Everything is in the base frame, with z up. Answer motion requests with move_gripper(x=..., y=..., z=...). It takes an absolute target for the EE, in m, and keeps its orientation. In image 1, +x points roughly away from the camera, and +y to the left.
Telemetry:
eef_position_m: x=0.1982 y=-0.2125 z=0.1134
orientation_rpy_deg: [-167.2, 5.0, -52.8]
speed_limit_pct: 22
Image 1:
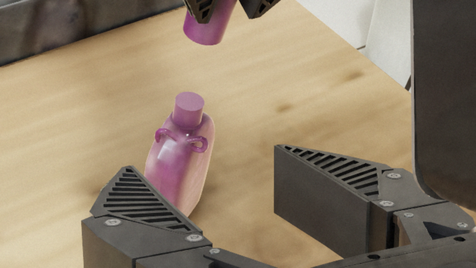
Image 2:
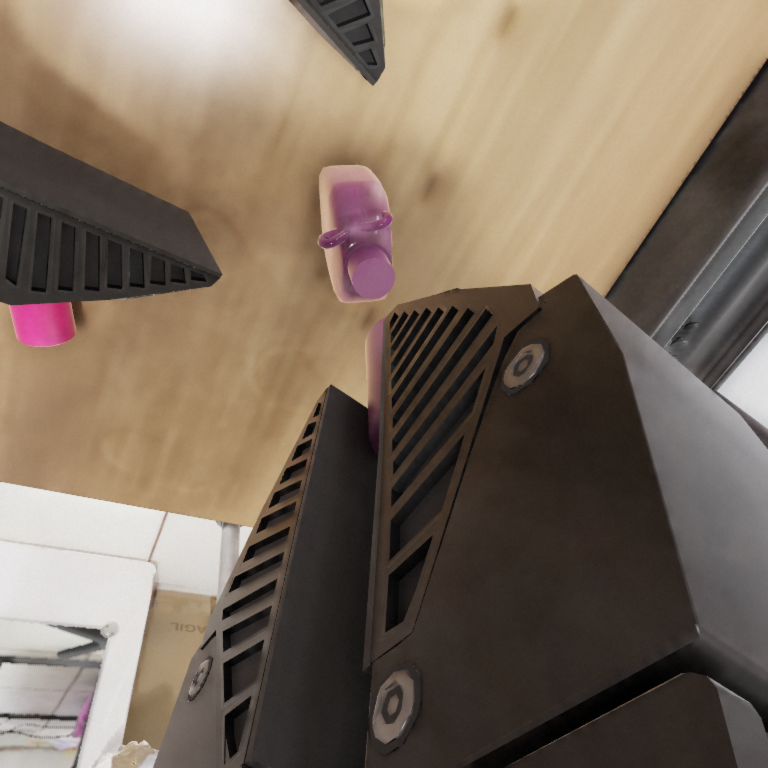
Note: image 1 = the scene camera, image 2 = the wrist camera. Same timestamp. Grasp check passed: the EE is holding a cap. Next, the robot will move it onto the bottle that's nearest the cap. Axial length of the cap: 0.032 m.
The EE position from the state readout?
x=0.1982 y=-0.2125 z=0.1134
